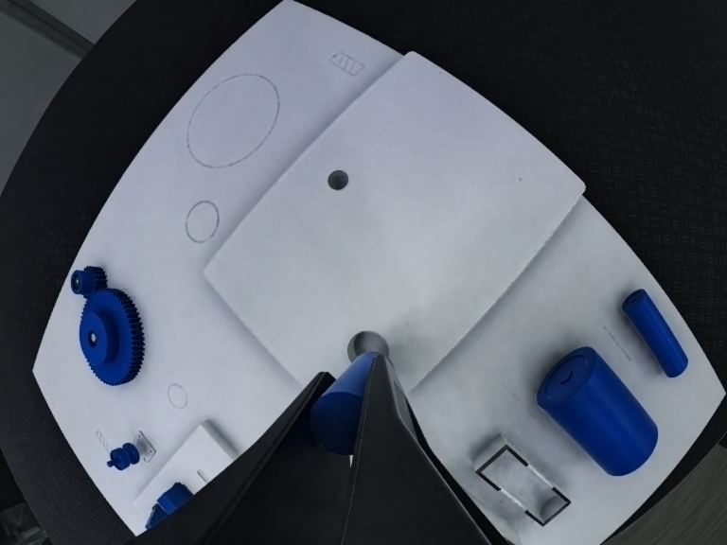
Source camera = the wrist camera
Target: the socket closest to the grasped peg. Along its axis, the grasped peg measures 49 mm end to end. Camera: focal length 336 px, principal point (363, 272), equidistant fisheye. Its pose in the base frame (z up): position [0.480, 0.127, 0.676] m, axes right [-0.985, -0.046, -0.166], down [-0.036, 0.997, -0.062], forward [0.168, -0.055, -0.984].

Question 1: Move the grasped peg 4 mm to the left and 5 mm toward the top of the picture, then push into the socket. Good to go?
Yes. It's already straight, so go ahead.
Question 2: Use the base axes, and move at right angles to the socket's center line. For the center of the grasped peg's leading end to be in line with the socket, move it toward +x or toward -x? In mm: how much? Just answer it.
+x, 5 mm
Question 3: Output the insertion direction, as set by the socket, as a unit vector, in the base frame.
[0.00, 0.00, -1.00]
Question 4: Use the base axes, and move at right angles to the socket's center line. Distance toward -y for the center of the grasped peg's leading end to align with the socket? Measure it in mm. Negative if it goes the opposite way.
5
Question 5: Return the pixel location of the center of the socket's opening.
(367, 351)
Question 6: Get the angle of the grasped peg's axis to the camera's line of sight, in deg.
17 degrees
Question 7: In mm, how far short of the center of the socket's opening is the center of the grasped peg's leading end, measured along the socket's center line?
Can't tell exactly when looking along the axis: roughly 11 to 26 mm. A look from the side would settle it.
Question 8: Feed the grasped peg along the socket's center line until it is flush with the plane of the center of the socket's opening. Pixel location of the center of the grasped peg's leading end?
(378, 364)
